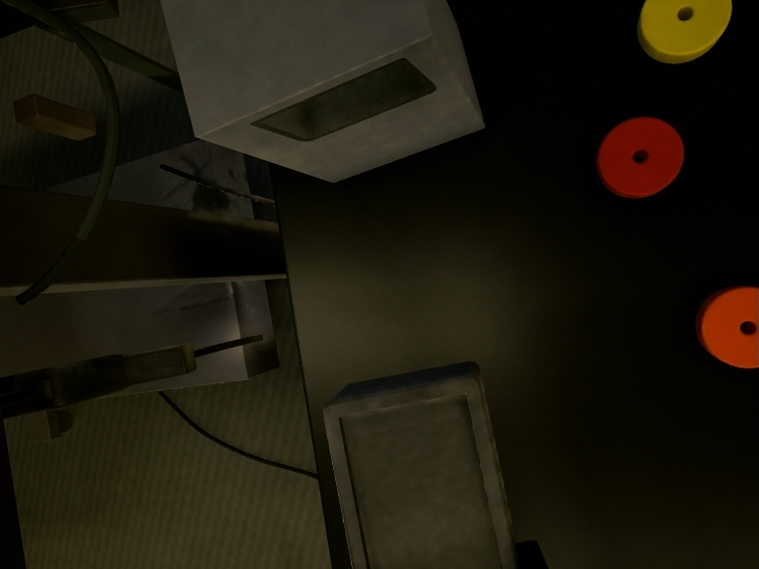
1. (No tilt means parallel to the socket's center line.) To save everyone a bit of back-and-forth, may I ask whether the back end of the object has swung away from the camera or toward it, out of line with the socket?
Away

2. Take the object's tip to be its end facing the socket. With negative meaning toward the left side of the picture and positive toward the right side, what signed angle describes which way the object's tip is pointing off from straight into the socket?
+3°

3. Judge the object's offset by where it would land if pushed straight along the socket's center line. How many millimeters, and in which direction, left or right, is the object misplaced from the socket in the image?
5.4 mm, left

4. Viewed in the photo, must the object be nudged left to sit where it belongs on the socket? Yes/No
No

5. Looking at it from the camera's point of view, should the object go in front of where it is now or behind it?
behind

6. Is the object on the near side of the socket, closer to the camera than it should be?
Yes

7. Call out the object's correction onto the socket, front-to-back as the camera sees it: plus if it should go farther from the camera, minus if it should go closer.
+13.6 mm
